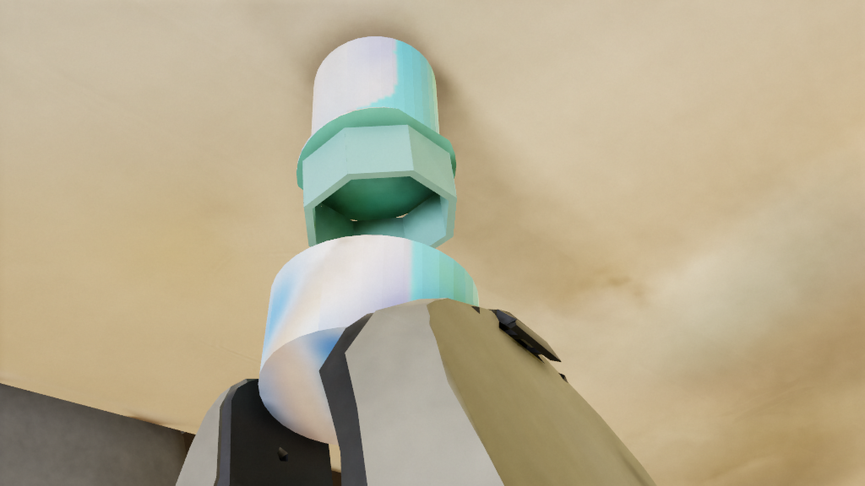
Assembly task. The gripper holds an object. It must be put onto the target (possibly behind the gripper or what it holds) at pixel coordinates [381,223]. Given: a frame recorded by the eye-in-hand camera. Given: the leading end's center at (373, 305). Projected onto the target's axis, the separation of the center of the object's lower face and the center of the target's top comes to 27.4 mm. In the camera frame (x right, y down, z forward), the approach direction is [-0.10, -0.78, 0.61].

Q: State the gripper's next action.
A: Tilt the object's back end 5° right, pivoting on its leading end. Move the object 2 mm right and 15 mm to the far side. Then push it straight on.
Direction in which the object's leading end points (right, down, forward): [-0.01, -0.81, 0.59]
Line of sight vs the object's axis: 58°
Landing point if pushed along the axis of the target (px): (363, 164)
